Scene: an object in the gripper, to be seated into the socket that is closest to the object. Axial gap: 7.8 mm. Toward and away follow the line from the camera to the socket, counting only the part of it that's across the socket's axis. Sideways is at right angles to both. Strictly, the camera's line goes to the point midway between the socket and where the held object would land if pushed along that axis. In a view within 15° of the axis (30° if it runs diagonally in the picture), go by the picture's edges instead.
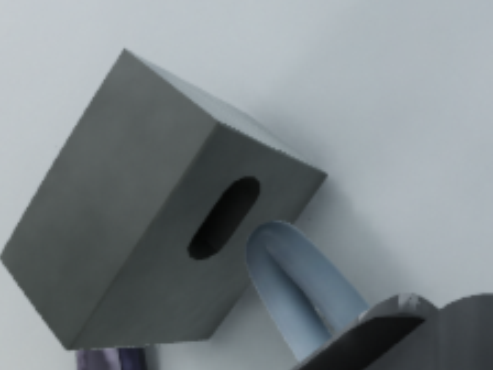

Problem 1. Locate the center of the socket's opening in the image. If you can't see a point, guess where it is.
[224, 219]
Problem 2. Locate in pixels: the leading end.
[257, 228]
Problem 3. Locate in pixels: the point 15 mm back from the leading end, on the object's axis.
[294, 279]
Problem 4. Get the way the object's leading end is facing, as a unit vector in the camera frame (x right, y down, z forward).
[-0.52, -0.69, 0.50]
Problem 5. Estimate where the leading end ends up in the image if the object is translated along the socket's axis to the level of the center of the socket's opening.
[235, 209]
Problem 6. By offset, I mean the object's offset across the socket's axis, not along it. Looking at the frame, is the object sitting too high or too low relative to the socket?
Too high
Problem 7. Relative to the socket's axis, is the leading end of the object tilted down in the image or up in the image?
up
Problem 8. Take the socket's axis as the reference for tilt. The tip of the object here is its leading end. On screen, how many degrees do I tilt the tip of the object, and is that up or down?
12°, down
